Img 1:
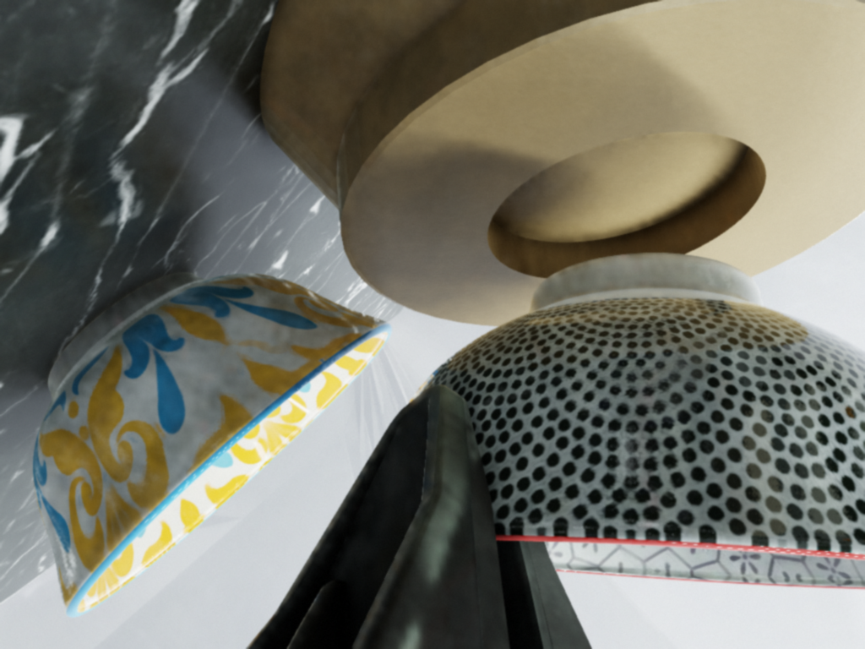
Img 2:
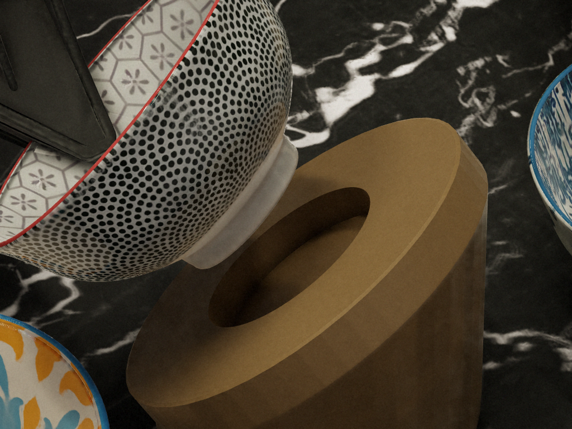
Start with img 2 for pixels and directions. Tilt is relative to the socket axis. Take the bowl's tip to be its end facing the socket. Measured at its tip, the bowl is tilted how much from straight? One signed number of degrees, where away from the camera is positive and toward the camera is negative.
-3.2°
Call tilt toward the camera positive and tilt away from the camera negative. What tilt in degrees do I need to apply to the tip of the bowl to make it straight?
-3.2°
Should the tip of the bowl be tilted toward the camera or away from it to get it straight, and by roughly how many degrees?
Away from the camera, 3.2°
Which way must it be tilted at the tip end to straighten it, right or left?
left
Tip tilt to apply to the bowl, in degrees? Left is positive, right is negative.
+10.6°
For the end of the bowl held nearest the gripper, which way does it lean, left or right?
left
